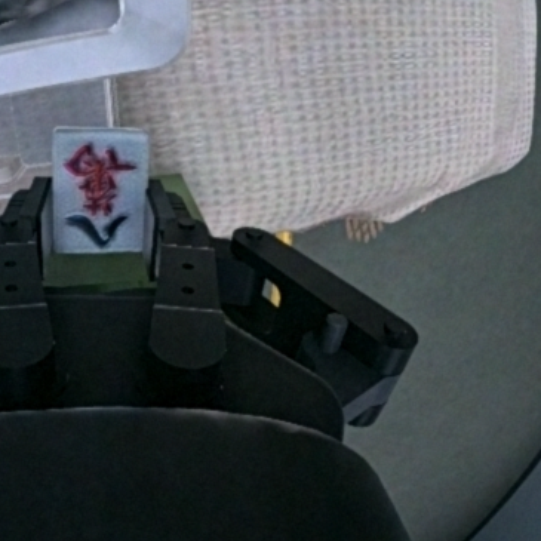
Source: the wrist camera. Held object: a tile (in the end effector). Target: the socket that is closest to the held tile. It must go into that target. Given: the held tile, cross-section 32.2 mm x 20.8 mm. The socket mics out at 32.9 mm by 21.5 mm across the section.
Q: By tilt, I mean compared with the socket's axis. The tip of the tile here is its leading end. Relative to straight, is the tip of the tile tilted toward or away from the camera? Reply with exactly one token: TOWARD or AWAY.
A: TOWARD

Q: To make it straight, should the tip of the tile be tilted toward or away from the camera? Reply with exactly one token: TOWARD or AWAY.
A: AWAY

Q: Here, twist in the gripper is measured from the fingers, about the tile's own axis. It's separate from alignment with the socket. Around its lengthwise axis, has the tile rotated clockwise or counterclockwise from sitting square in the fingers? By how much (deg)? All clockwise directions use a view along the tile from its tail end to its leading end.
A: 6° counterclockwise

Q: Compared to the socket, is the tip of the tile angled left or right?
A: Left.

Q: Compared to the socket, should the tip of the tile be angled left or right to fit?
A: Right.

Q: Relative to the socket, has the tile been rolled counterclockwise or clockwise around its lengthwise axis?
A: counterclockwise

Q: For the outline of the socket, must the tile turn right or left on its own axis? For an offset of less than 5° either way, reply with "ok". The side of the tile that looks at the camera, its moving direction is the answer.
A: left

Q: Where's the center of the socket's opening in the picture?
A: (103, 298)

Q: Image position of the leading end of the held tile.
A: (96, 245)

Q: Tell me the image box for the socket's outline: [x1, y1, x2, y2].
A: [59, 279, 147, 318]

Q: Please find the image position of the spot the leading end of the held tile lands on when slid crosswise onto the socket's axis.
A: (96, 245)

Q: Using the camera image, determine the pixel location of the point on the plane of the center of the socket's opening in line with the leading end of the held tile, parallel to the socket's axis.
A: (103, 298)

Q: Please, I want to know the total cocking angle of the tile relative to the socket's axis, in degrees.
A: 14
